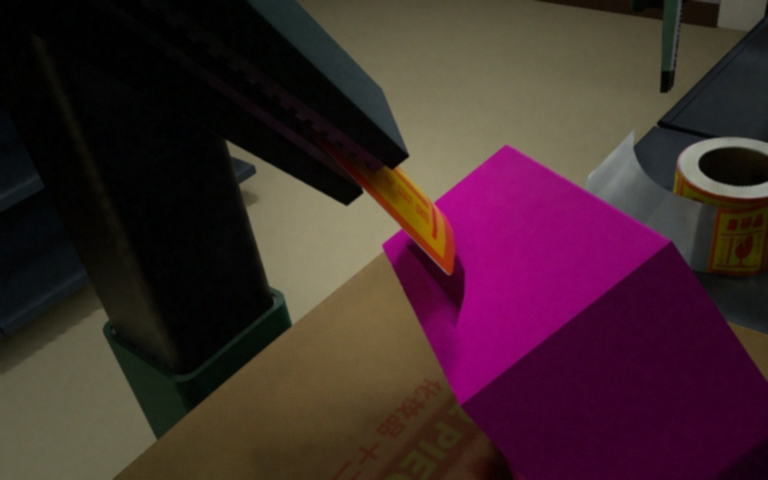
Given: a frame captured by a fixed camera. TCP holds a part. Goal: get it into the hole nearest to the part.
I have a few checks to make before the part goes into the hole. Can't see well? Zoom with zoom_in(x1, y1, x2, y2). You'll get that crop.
zoom_in(280, 130, 580, 430)
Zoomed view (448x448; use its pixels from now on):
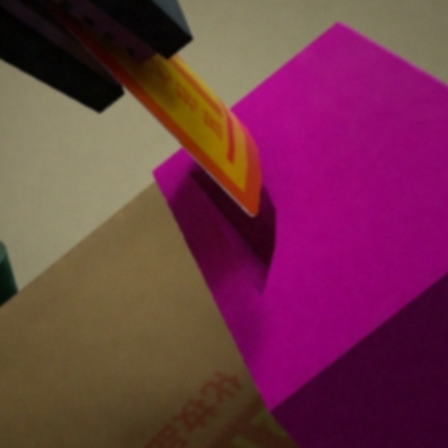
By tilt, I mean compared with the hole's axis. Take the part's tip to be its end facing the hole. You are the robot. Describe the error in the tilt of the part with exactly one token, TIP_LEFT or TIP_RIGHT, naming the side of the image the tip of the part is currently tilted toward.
TIP_RIGHT
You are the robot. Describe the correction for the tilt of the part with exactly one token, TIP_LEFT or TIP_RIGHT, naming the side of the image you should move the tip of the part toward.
TIP_LEFT
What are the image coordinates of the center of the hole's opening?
[242, 206]
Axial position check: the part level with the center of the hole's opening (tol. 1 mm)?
No
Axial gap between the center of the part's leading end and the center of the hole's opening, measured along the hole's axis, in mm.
6.1 mm
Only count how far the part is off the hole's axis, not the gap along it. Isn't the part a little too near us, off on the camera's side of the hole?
No
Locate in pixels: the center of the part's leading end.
[230, 144]
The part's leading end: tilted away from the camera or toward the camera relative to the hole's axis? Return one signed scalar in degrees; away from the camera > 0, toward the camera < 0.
2
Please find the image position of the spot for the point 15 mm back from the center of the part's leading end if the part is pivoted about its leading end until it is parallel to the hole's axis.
[173, 75]
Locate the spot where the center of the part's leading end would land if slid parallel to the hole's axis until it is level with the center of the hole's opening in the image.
[252, 171]
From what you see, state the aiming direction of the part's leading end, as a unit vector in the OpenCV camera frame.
[0.66, 0.66, 0.36]
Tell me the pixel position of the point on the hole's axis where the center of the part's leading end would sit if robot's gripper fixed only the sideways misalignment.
[219, 179]
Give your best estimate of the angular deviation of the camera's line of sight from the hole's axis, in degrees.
66 deg
